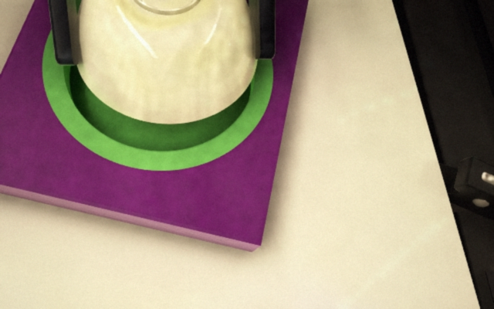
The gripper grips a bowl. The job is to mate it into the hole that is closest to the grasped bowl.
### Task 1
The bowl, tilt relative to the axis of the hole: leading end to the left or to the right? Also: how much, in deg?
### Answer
1° right
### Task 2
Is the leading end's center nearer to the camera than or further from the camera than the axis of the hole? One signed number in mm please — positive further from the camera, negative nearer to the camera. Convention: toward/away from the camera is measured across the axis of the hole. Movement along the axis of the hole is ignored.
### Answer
+5.5
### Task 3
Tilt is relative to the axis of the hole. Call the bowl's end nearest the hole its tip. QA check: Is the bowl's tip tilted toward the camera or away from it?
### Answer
The tip is tilted 6° toward the camera.
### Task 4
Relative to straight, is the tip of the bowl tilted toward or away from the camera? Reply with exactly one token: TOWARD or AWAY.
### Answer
TOWARD
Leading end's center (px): [168, 46]
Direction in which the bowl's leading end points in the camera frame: [-0.13, 0.42, 0.90]
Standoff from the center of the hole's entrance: 5.6 mm
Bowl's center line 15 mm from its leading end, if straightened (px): [168, 27]
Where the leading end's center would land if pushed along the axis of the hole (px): [169, 53]
